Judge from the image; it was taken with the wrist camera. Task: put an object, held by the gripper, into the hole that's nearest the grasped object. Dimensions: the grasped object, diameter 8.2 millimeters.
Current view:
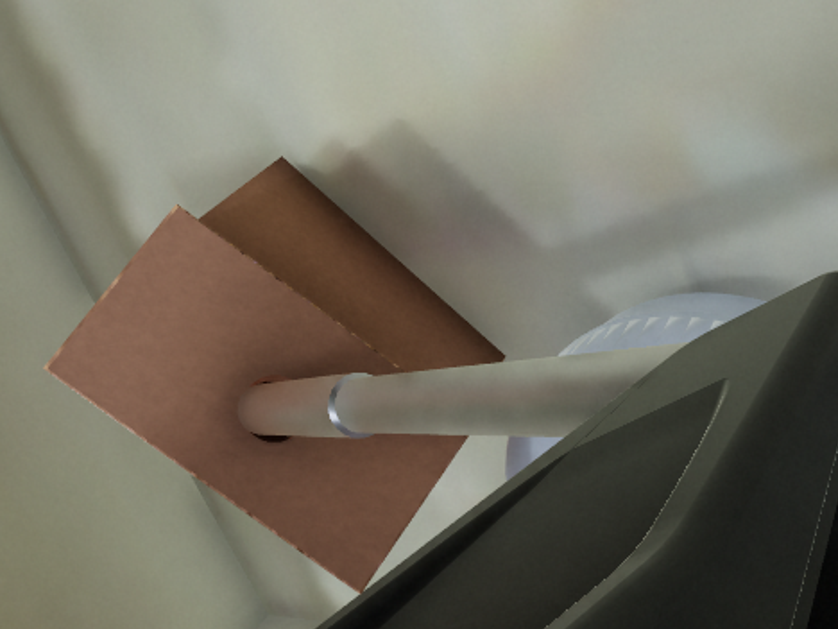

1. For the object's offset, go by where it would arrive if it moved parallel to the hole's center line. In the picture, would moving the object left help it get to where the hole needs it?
No
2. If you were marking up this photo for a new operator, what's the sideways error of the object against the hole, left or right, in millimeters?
Left, 2 mm
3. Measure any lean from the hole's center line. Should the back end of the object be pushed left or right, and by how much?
Left, 11°
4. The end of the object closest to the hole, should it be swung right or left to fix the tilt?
It should be swung right.
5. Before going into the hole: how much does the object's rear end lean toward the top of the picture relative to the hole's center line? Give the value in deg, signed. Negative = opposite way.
-3
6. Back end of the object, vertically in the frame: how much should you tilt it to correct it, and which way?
3°, up
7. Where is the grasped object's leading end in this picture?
[262, 409]
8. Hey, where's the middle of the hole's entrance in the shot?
[275, 408]
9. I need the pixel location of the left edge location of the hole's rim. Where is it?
[240, 408]
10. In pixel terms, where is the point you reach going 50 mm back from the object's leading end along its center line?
[360, 405]
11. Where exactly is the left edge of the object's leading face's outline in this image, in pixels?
[237, 409]
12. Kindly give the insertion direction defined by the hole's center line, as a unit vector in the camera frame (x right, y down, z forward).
[-0.22, 0.16, 0.96]
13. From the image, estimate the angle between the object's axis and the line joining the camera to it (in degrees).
14 degrees
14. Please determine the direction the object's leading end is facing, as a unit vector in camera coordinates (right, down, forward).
[-0.40, 0.10, 0.91]
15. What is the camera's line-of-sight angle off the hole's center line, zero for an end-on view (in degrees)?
5 degrees
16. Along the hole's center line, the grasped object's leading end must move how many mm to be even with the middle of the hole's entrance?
Hard to tell from nearly end-on: probably 0 to 17 mm. A side view would help.
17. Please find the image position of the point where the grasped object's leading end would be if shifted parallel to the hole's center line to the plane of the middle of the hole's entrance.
[261, 409]
